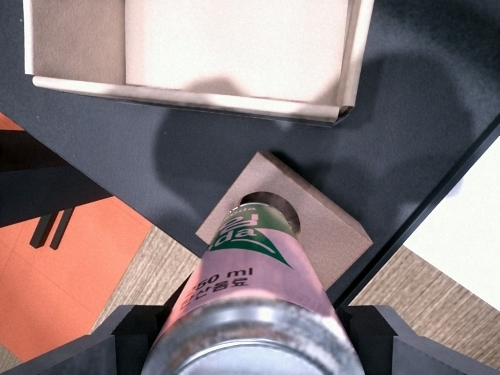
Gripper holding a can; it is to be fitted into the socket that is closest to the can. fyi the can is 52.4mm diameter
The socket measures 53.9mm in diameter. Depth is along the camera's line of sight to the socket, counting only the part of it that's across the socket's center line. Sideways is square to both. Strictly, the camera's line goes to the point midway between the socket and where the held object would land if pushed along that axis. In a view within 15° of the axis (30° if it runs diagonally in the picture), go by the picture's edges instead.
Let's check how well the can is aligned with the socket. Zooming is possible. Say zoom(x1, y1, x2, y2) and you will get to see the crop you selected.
zoom(110, 105, 380, 375)
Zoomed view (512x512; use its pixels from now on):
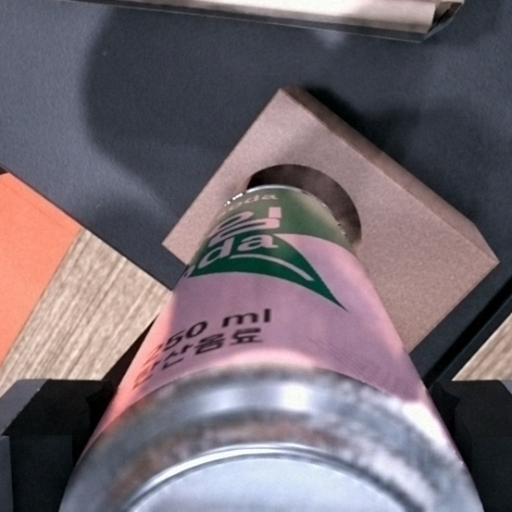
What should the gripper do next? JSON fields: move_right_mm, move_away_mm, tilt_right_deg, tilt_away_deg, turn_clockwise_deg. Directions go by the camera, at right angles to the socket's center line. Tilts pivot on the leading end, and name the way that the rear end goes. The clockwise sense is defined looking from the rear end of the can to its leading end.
{"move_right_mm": 1.5, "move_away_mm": -5.2, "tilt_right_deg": -8, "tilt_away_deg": 7, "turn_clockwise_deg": 0}
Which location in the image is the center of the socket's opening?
(290,232)
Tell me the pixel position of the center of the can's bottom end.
(274,254)
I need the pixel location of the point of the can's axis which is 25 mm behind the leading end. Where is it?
(274,278)
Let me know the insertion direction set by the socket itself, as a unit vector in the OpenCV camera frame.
[0.20, -0.16, 0.97]
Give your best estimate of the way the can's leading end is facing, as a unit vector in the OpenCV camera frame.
[0.02, -0.11, 0.99]
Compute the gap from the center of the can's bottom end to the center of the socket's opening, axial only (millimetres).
14
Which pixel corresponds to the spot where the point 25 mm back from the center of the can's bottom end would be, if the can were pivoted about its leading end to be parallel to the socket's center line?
(260,281)
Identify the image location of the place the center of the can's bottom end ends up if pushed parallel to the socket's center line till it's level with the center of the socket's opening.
(281,242)
